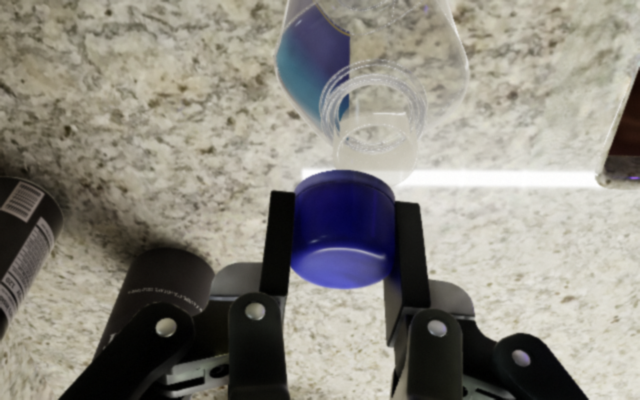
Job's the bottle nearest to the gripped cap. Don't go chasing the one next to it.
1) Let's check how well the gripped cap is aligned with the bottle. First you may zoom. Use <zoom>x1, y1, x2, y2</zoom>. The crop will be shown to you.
<zoom>220, 110, 450, 340</zoom>
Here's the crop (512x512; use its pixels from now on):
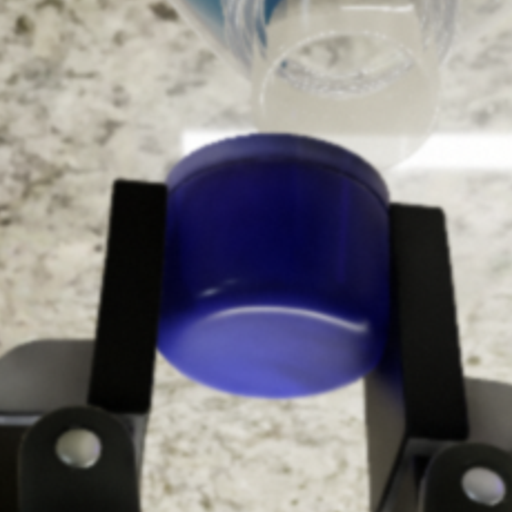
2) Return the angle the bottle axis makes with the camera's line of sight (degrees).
36 degrees
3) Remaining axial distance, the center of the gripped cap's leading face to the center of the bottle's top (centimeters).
0.64 cm
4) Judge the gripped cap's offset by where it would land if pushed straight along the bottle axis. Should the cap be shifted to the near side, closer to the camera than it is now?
Yes
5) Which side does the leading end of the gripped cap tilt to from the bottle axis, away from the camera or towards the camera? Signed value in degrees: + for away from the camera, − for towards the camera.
-15
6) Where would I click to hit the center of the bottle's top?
(346, 104)
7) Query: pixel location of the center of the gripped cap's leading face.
(275, 201)
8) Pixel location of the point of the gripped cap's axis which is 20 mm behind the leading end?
(270, 332)
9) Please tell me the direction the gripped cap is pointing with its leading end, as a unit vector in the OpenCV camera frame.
[0.05, -0.82, 0.57]
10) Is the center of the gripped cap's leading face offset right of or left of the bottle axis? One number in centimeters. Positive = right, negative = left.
-0.96
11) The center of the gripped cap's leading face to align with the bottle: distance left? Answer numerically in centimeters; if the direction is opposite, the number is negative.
-0.96
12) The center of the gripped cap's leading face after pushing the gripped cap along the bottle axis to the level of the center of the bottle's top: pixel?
(275, 171)
